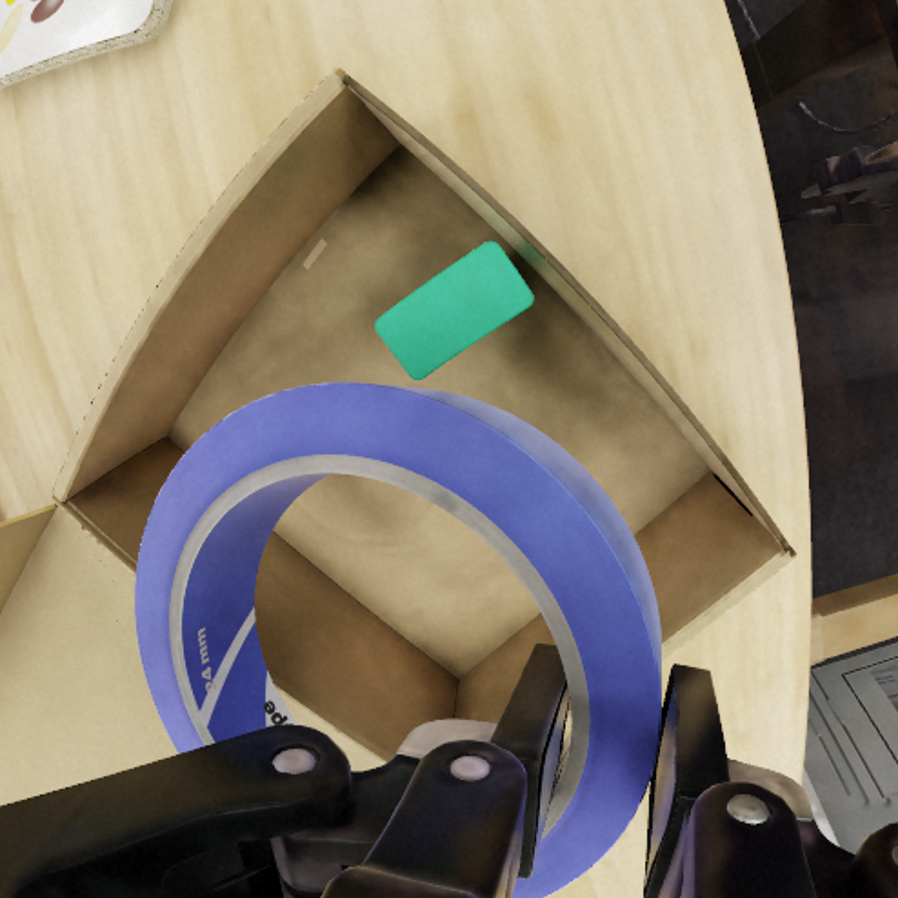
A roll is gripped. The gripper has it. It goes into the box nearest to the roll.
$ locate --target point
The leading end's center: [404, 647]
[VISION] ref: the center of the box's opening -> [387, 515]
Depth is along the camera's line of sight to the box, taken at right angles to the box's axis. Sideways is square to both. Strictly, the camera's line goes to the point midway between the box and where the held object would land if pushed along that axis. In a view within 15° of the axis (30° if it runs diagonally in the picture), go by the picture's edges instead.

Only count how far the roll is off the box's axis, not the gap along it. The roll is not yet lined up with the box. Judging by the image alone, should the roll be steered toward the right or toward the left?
Toward the left
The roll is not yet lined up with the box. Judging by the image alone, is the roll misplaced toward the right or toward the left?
Toward the right
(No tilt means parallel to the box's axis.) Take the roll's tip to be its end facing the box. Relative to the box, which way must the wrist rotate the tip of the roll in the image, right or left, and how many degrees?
Left, 17 degrees
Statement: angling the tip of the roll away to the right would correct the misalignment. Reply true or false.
false
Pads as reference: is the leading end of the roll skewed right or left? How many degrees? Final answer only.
0 degrees
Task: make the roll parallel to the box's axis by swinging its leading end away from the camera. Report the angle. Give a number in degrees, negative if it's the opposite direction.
-7
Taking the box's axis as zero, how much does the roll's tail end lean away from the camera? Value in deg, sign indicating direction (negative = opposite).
-7
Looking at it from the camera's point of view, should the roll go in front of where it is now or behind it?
front
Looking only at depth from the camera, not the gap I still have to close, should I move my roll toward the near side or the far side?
Toward the near side.
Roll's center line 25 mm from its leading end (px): [348, 702]
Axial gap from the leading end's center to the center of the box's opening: 40.8 mm
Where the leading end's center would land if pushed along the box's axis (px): [428, 555]
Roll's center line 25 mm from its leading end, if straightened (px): [383, 732]
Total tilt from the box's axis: 18 degrees
